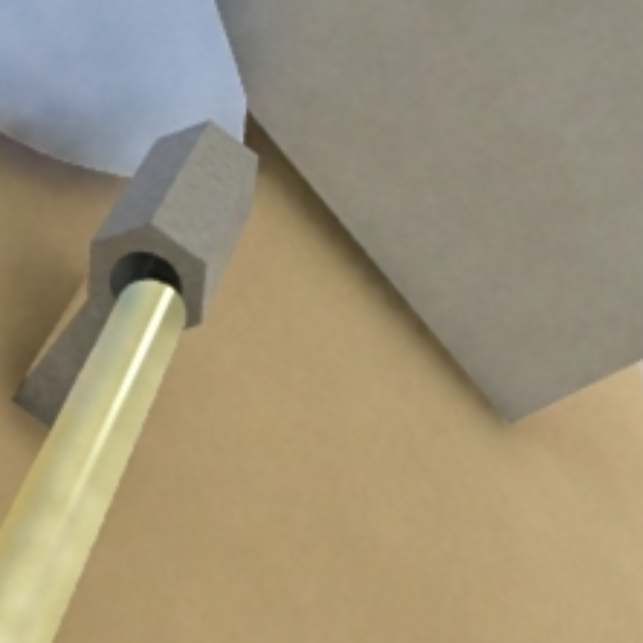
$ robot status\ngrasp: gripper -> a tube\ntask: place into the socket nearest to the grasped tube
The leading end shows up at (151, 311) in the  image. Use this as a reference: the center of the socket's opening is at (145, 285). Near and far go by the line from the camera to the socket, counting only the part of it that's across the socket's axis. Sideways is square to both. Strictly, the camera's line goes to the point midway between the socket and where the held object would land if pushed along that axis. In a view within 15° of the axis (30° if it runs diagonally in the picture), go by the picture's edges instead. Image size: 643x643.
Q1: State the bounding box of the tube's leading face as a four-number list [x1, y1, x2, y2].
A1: [117, 280, 186, 342]
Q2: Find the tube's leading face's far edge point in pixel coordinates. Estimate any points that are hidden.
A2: (137, 338)
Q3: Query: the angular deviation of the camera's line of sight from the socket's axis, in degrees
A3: 32
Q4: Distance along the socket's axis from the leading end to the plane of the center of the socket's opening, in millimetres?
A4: 14.1 mm
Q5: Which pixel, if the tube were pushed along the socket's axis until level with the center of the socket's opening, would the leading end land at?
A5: (169, 276)
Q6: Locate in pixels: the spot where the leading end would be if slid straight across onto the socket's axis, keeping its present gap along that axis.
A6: (126, 320)
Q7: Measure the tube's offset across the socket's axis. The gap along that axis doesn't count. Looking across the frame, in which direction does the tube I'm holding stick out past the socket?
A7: To the right.
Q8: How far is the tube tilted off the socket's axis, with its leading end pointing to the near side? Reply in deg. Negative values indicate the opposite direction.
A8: -1
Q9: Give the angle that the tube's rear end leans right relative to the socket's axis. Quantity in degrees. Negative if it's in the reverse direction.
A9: 1
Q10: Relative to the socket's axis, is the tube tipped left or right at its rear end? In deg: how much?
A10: 1° right
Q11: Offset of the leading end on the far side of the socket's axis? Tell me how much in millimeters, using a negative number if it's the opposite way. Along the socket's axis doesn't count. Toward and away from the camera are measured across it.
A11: -4.3
